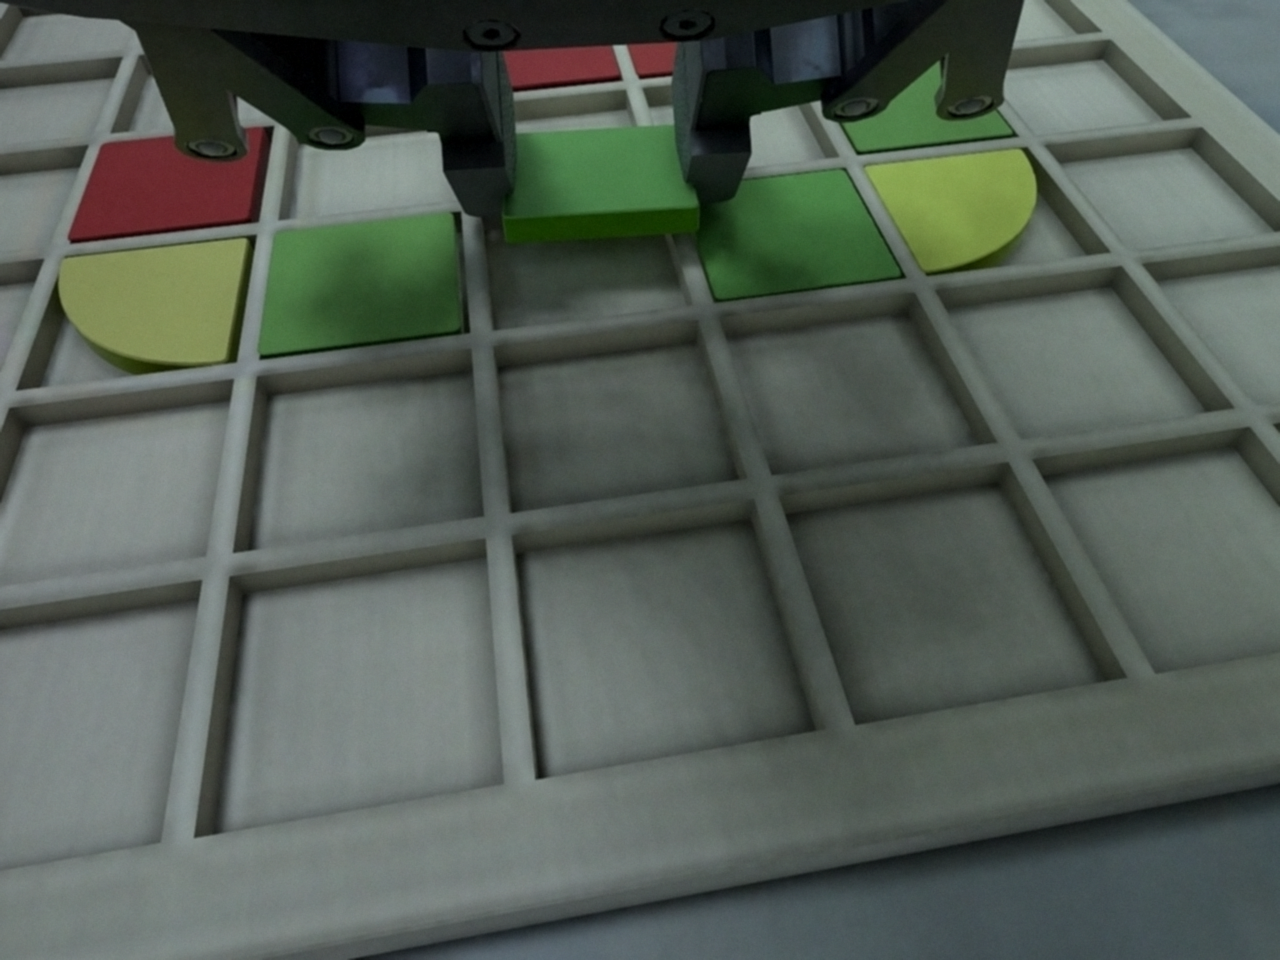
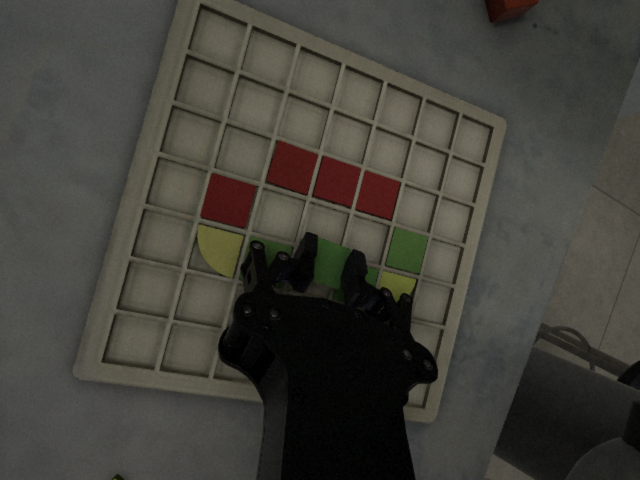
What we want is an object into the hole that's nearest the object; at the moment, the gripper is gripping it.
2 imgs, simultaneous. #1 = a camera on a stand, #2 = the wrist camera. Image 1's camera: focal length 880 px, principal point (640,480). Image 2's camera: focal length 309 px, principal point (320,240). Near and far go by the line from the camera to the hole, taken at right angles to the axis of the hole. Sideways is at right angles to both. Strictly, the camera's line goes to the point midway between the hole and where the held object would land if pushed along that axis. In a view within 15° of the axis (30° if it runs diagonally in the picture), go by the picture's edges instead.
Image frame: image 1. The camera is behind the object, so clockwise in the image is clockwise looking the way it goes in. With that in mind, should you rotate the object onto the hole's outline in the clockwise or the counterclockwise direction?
Rotate it in the counterclockwise direction.

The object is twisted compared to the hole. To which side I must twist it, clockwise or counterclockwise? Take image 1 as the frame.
Counterclockwise

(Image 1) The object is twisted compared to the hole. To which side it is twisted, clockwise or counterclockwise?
Clockwise

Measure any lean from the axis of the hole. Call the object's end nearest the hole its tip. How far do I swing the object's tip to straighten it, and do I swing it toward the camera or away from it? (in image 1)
7°, away from the camera

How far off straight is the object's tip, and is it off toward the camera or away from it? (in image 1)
7°, toward the camera

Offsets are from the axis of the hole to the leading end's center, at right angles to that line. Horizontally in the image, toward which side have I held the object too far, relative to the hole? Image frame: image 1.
The right.

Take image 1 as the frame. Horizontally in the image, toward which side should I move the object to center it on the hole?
The left.

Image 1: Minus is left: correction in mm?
-3.3 mm

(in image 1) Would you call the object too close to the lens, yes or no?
No

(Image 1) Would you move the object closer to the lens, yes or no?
Yes
